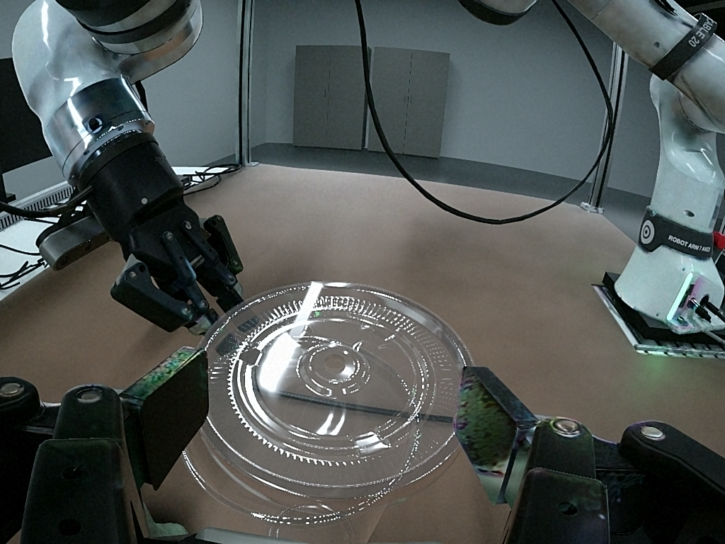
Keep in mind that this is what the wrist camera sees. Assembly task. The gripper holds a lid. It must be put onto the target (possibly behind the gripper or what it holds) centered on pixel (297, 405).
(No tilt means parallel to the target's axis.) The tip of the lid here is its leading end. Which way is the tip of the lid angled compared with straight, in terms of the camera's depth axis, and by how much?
Away from the camera, 4°

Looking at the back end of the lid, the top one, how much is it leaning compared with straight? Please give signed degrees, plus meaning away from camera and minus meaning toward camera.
-4°

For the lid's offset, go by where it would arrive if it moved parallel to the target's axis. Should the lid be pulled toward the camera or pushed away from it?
pushed

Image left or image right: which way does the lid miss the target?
Image right

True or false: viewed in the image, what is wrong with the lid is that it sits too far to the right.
True
